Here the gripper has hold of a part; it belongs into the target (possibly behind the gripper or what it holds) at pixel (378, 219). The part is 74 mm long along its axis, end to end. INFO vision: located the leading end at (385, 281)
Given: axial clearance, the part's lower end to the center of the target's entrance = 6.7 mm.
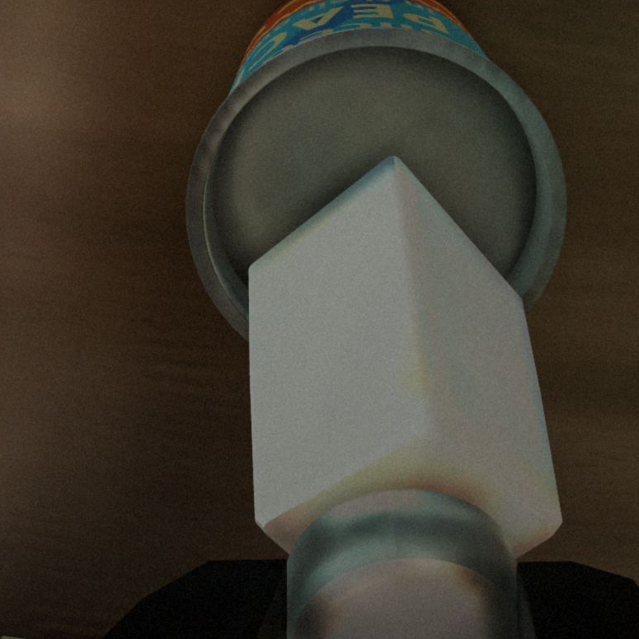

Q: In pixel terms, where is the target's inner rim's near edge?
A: (357, 46)
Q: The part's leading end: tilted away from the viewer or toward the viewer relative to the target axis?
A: toward
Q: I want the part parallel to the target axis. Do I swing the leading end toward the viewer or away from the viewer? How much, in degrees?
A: away, 8°
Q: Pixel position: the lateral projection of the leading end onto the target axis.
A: (380, 233)
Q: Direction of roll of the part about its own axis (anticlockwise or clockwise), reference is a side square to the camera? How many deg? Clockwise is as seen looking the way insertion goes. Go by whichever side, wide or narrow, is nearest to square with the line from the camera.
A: anticlockwise, 34°
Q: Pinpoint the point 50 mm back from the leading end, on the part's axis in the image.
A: (404, 491)
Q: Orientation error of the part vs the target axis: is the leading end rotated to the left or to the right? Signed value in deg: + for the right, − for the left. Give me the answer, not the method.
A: 1
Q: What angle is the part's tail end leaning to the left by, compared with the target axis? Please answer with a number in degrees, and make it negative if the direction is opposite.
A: 1
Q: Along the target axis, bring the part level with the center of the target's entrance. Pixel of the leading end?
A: (383, 266)
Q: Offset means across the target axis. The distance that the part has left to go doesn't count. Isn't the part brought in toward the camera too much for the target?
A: No
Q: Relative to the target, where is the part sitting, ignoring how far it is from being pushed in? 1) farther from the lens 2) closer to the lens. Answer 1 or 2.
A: 1
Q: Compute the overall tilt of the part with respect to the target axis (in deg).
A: 8°
